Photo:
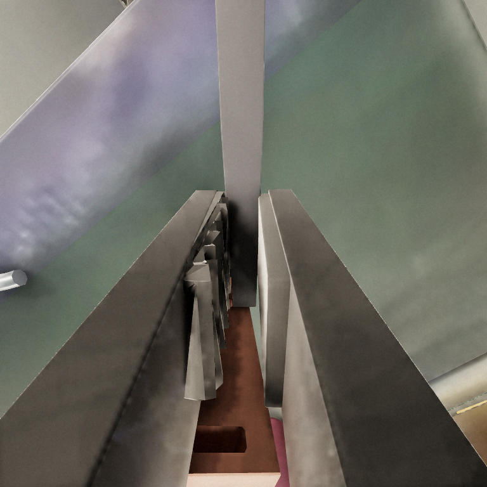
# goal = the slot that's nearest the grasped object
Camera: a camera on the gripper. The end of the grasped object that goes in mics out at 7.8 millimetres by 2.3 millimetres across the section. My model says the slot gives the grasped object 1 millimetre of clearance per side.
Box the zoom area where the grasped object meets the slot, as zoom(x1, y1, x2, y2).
zoom(180, 240, 310, 370)
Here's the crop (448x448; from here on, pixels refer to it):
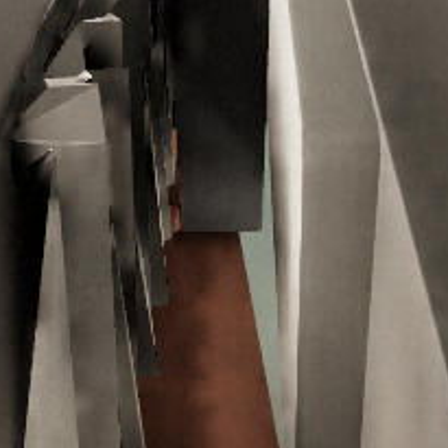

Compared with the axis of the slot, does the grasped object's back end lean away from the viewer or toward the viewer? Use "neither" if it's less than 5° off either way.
Away

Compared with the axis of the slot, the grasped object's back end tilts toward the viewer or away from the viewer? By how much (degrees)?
Away, 12°

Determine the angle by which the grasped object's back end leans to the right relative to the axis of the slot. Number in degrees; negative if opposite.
-14

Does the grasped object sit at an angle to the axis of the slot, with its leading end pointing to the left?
No

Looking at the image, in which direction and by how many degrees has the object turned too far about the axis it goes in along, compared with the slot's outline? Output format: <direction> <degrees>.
clockwise 8

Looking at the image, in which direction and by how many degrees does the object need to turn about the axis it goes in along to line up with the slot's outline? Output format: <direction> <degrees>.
counterclockwise 8

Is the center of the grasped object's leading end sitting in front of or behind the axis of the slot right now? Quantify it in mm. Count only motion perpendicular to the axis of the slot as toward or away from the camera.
In front, 0.9 mm

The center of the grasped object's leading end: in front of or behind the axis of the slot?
In front
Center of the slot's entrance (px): (125, 211)
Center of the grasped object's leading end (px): (221, 226)
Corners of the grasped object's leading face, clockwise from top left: (182, 221), (261, 220), (262, 232), (181, 232)
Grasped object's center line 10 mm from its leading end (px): (221, 118)
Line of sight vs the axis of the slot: 52°
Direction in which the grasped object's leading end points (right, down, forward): [0.01, 0.98, 0.20]
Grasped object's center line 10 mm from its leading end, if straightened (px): (247, 132)
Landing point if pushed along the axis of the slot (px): (218, 240)
